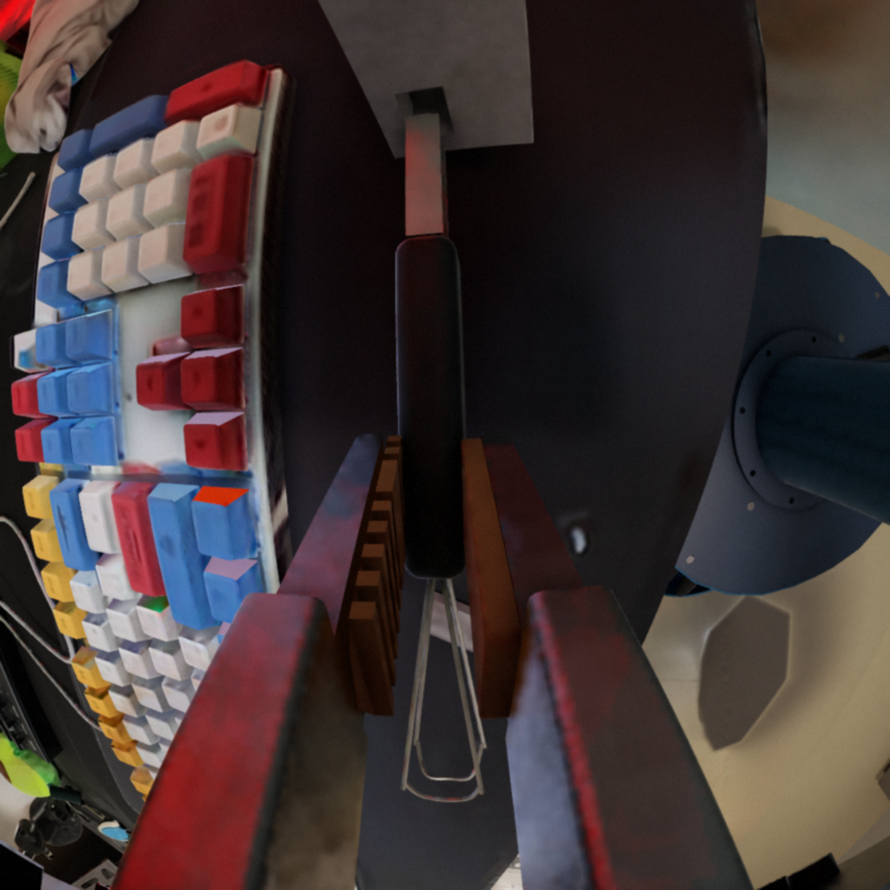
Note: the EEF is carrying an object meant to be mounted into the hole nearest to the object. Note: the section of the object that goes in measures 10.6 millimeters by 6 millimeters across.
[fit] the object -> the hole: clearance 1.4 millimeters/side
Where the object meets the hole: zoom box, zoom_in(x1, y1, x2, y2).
zoom_in(310, 60, 560, 310)
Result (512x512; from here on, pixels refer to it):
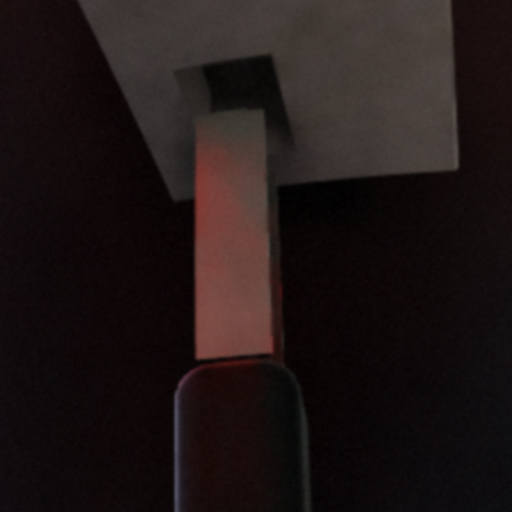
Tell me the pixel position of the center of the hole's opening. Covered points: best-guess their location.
[237, 111]
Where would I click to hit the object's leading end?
[238, 142]
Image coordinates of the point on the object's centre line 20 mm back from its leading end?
[241, 315]
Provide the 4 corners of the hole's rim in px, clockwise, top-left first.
[172, 70], [270, 53], [296, 150], [208, 163]
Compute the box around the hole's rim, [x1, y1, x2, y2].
[172, 53, 296, 163]
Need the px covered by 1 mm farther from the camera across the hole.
7.3
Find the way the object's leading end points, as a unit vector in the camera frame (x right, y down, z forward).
[-0.03, -1.00, -0.03]
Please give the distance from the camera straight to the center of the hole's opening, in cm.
9.2 cm
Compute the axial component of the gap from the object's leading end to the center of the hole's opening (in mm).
2.3
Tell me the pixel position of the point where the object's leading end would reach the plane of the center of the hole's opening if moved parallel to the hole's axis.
[238, 126]
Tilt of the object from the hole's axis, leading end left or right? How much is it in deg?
1 degree left
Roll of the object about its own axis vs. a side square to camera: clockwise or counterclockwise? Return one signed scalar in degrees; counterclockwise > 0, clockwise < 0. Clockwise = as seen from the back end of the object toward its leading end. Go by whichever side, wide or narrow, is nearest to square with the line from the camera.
8
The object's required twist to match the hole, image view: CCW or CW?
CCW
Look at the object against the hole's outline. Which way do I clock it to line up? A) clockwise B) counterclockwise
B
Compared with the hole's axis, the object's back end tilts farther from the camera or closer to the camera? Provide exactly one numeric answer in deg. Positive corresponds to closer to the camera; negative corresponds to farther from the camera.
-6
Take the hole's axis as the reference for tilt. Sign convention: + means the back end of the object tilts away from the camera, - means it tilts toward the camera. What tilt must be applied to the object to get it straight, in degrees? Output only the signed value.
-6
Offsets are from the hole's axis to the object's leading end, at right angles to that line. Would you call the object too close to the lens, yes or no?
No
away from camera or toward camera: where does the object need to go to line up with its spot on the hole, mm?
toward camera, 2.2 mm
